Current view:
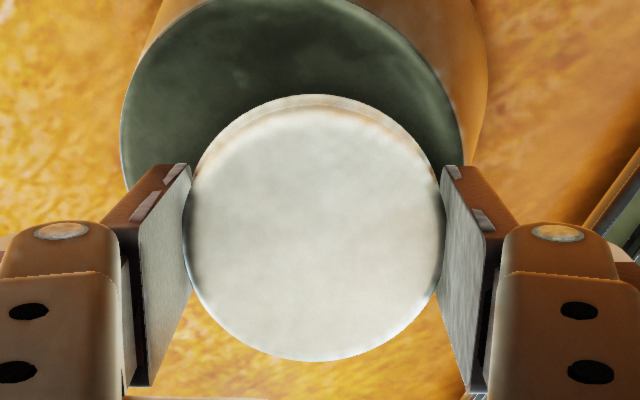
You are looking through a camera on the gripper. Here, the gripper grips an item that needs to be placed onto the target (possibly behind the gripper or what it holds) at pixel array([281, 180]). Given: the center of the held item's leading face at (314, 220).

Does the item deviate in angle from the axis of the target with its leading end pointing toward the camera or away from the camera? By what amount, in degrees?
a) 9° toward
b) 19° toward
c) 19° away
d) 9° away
c
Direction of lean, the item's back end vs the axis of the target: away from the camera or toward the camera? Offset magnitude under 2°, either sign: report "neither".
toward
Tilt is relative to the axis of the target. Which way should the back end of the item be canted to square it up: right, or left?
It should be canted left.
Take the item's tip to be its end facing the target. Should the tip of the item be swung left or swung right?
It should be swung right.
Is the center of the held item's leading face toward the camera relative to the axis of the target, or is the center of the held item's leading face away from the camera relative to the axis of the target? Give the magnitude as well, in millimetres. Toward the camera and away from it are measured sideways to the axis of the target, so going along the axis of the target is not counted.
toward, 2.5 mm
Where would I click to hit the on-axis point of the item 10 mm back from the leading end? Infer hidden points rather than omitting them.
(314, 240)
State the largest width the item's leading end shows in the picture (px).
255 px
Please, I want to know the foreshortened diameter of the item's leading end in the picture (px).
241 px
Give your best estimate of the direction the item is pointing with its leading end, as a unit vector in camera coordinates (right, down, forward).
[-0.01, -0.29, 0.96]
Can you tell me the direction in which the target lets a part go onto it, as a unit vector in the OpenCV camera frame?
[0.15, -0.55, 0.82]
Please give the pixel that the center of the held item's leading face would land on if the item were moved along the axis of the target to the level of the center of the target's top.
(324, 183)
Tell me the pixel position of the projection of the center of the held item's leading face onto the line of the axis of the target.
(267, 217)
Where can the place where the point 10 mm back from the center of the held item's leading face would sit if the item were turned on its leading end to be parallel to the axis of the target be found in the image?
(304, 256)
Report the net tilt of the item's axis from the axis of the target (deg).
20°
